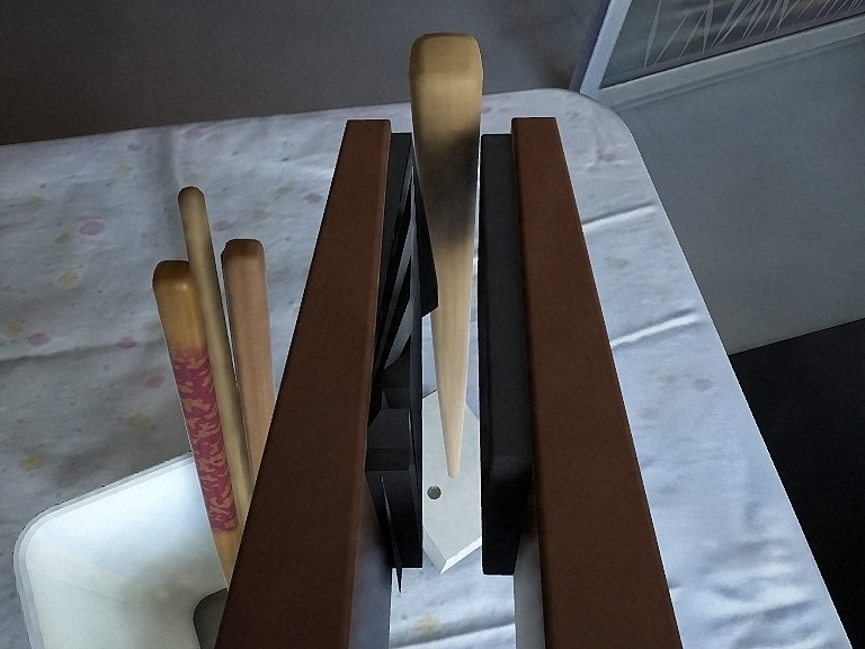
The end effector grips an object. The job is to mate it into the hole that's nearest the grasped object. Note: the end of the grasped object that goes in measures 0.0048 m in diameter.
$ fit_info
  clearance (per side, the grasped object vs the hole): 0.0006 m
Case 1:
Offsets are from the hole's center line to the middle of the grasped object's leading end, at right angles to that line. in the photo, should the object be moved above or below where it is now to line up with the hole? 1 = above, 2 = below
2

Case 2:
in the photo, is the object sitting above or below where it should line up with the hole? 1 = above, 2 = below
1

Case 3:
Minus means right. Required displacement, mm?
6.5 mm

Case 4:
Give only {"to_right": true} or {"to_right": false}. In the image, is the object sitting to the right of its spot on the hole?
{"to_right": true}

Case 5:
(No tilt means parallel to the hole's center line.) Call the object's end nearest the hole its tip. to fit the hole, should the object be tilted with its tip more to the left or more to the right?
left

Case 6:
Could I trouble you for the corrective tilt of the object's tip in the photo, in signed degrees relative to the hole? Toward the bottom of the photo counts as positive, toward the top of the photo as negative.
+6°

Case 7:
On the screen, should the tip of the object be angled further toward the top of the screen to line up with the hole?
No

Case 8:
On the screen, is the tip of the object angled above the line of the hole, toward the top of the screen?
Yes
